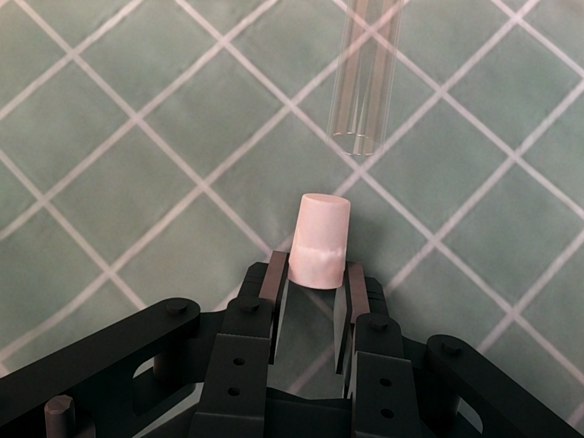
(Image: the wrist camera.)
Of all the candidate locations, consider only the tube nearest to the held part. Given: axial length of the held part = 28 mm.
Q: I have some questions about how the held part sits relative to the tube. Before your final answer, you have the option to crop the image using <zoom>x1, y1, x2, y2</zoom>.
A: <zoom>230, 40, 470, 280</zoom>
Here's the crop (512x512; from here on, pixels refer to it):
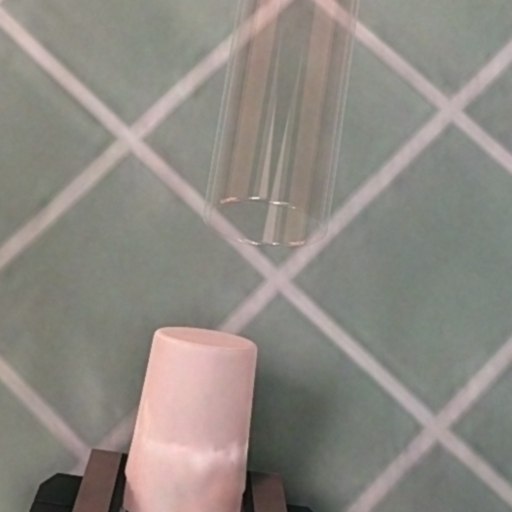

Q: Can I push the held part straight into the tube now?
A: No. Swing the held part's tail end 24 degrees toward the viewer, pivoting on its leading end. Move the held part 6.3 mm to the right and 2.5 mm away from the viewer. Then guide it straight in.

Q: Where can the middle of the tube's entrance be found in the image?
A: (264, 226)

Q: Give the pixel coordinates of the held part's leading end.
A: (206, 336)

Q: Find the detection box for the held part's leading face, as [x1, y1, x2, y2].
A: [154, 325, 258, 348]

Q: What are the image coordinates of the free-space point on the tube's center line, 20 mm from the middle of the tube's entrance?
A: (246, 347)

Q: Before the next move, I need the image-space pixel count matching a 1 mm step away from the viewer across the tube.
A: 2.3

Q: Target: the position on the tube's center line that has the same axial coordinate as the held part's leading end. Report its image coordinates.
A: (246, 346)

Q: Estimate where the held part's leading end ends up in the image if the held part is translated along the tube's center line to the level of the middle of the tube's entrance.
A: (225, 214)
